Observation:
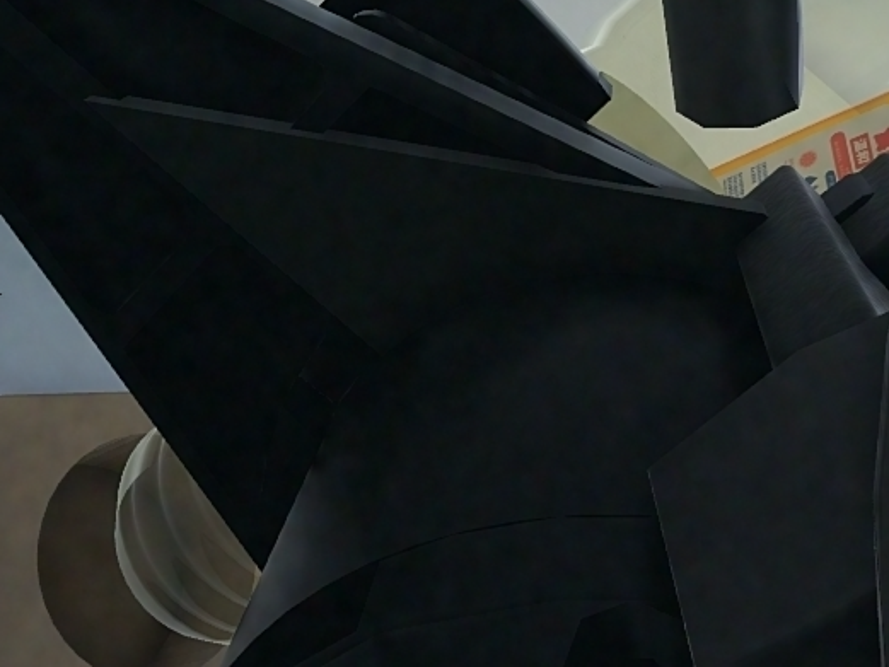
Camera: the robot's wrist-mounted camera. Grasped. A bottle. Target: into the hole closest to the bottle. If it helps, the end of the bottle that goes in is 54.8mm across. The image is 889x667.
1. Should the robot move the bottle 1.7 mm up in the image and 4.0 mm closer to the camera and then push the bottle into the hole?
No. Swing the bottle's tail end 12° down in the image, pivoting on its leading end. Then make that move, and push it straight in.
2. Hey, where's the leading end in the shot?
[209, 543]
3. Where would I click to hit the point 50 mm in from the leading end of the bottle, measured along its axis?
[340, 443]
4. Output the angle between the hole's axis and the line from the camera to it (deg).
35°
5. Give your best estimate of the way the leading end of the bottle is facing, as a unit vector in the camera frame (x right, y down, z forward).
[-0.69, 0.54, 0.48]
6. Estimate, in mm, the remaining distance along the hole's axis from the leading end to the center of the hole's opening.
13.7 mm
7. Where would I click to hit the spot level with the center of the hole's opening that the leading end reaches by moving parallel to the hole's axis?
[173, 554]
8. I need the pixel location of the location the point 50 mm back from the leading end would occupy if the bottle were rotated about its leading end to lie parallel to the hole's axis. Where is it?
[363, 492]
